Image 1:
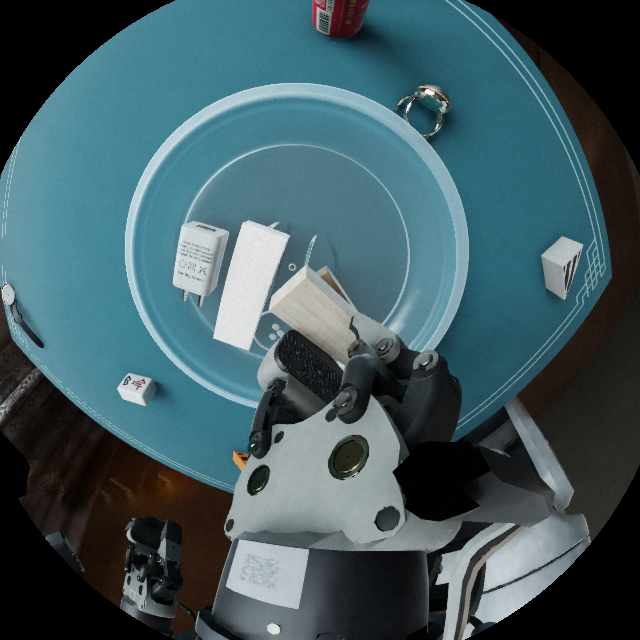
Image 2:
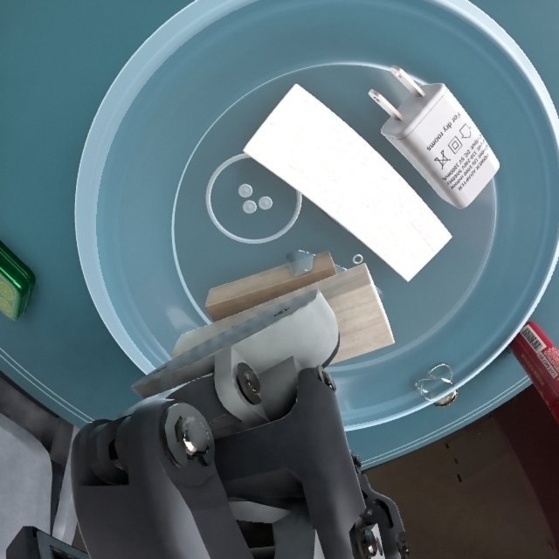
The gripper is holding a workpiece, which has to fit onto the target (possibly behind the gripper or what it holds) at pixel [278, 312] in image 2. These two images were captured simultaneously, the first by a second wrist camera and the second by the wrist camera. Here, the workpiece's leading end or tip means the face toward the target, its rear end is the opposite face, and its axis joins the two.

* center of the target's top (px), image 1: (333, 317)
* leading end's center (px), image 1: (338, 323)
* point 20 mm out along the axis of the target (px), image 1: (335, 332)
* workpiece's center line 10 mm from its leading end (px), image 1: (340, 333)
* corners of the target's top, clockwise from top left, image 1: (289, 295), (327, 270), (372, 336), (338, 355)
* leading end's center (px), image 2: (276, 329)
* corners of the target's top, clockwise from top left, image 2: (203, 306), (335, 264), (349, 316), (231, 350)
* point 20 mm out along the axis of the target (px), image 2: (279, 344)
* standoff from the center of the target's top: 8.4 mm
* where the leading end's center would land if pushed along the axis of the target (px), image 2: (276, 317)
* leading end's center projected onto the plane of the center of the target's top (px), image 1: (337, 317)
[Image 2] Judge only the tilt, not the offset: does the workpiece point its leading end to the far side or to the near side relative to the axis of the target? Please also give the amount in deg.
1° to the far side
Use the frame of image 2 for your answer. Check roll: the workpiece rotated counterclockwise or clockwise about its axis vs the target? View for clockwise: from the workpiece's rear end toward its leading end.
counterclockwise
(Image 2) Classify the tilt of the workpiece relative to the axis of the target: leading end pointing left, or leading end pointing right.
right
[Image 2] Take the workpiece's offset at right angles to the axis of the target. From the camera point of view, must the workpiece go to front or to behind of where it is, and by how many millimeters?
To front, 2.7 mm
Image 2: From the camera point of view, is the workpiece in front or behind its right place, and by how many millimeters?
Behind, 2.7 mm
